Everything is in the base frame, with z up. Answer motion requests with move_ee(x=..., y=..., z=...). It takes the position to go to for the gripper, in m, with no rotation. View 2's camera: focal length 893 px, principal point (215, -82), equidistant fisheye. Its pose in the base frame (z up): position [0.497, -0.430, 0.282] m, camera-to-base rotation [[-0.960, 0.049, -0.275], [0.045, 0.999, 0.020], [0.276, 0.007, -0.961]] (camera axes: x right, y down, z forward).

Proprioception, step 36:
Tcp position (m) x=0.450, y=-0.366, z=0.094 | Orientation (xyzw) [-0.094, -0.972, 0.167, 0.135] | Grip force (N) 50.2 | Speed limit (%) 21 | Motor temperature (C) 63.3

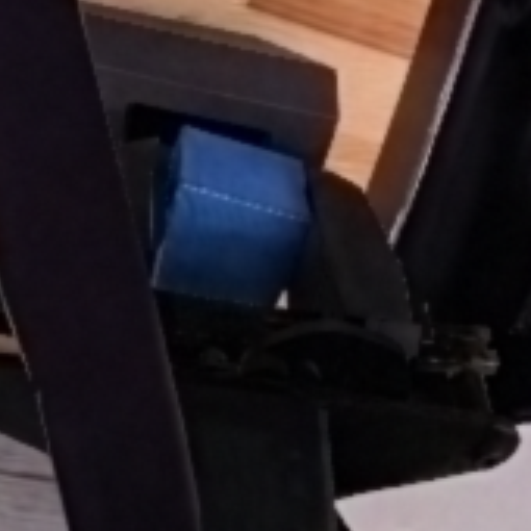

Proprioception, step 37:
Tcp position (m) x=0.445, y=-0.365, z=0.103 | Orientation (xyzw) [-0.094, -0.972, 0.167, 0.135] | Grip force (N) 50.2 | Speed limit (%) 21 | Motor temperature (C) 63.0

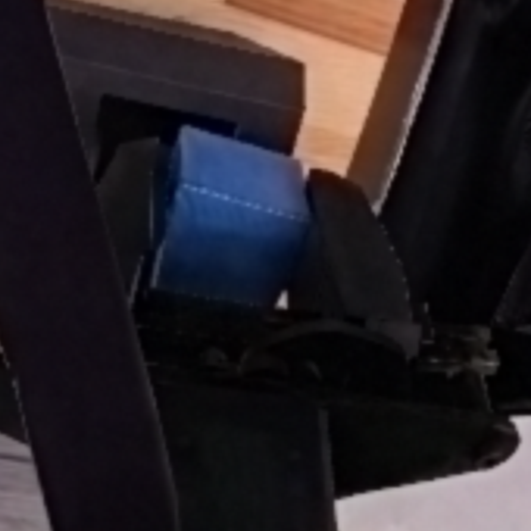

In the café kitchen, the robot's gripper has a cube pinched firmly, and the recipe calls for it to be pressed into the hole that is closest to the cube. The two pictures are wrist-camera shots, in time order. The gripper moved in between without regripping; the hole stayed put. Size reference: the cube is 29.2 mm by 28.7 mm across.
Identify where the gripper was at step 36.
x=0.450, y=-0.366, z=0.094

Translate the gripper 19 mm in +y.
move_ee(x=0.445, y=-0.346, z=0.103)

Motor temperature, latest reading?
63.0 C
